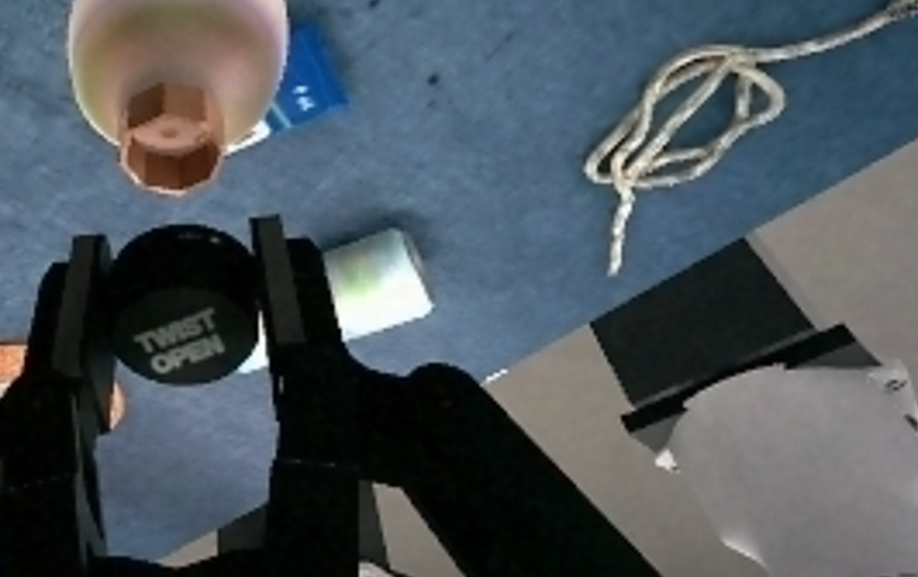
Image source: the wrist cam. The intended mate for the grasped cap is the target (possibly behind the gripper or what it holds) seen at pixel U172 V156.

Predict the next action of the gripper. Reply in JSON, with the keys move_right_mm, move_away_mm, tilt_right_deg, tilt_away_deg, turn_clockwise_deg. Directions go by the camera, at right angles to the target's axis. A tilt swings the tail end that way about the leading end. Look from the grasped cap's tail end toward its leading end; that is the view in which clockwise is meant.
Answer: {"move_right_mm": -2.6, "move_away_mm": -5.8, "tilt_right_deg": 0, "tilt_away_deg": 6, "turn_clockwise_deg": 0}
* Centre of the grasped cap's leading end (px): (184, 280)
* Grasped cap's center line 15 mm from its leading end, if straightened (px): (185, 337)
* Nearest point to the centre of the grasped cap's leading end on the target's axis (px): (172, 263)
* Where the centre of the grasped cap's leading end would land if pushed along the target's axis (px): (182, 173)
